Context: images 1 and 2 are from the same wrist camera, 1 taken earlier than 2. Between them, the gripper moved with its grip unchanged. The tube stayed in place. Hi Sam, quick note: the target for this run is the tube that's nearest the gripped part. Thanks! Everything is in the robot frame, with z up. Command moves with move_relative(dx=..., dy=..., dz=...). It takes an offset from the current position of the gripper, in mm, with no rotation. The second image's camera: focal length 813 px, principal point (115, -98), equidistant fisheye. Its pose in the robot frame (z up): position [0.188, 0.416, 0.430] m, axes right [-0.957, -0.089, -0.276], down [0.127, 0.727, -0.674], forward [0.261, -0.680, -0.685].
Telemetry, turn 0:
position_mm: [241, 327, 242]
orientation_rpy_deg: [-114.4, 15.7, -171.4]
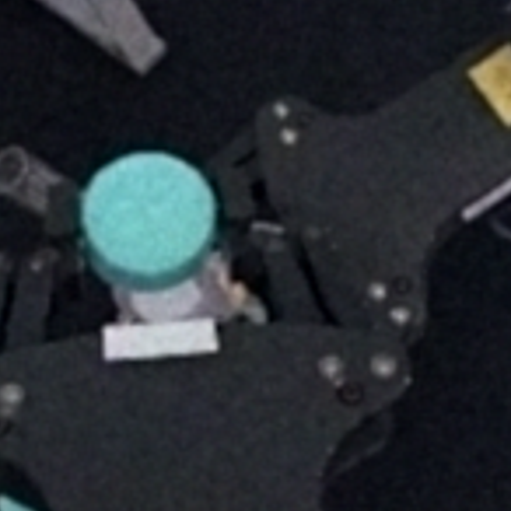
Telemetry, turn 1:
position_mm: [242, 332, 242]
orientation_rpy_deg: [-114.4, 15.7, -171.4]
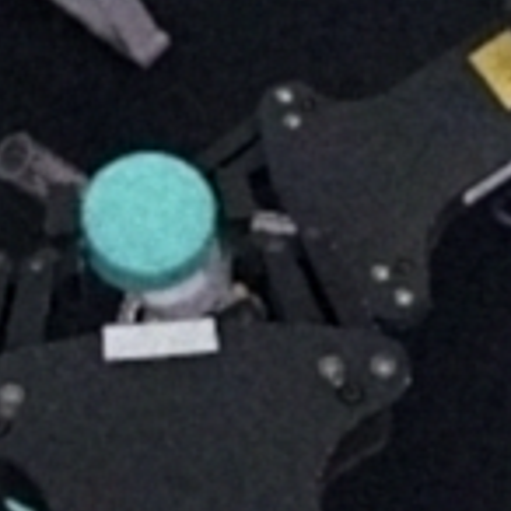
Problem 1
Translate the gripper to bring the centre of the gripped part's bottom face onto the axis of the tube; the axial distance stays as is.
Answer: move_relative(dx=3, dy=-2, dz=0)
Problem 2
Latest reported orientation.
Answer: [-114.4, 15.7, -171.4]
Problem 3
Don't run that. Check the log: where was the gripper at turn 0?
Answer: [241, 327, 242]
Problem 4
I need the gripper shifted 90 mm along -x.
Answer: move_relative(dx=-90, dy=0, dz=0)
